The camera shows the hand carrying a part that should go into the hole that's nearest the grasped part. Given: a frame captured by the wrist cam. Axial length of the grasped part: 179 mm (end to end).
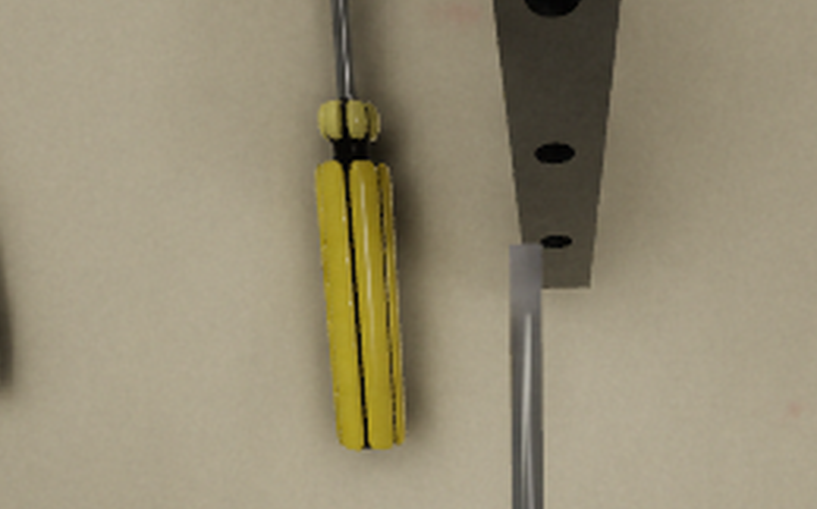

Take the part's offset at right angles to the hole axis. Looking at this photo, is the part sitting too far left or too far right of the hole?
It's sitting too far left.

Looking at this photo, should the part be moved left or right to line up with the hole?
It should be moved right.

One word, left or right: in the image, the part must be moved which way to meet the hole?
right

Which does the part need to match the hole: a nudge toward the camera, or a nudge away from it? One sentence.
It needs a nudge away from the camera.

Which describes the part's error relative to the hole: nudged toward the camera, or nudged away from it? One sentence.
It's nudged toward the camera.
